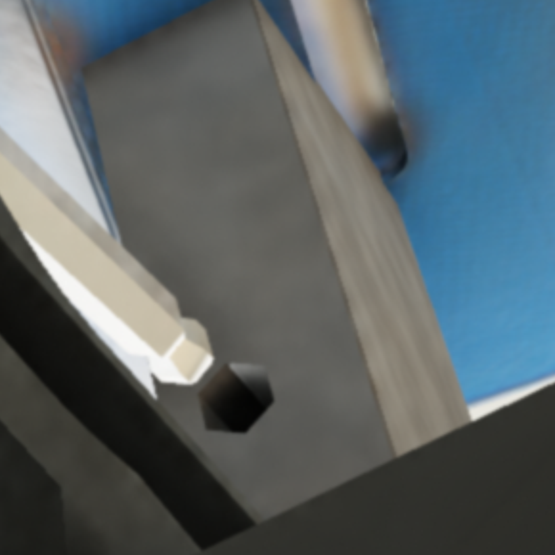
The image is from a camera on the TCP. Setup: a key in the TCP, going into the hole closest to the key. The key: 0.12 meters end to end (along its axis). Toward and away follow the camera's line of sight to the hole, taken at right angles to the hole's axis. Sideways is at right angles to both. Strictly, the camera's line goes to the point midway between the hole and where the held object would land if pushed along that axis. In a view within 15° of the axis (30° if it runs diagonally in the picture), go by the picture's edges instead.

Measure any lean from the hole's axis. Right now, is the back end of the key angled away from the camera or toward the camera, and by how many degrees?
Toward the camera, 4 degrees

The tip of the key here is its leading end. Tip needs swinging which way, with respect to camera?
Toward the camera.

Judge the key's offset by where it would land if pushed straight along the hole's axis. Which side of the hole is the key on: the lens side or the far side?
the lens side

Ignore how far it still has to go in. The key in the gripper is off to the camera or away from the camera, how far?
To the camera, 4.6 mm.
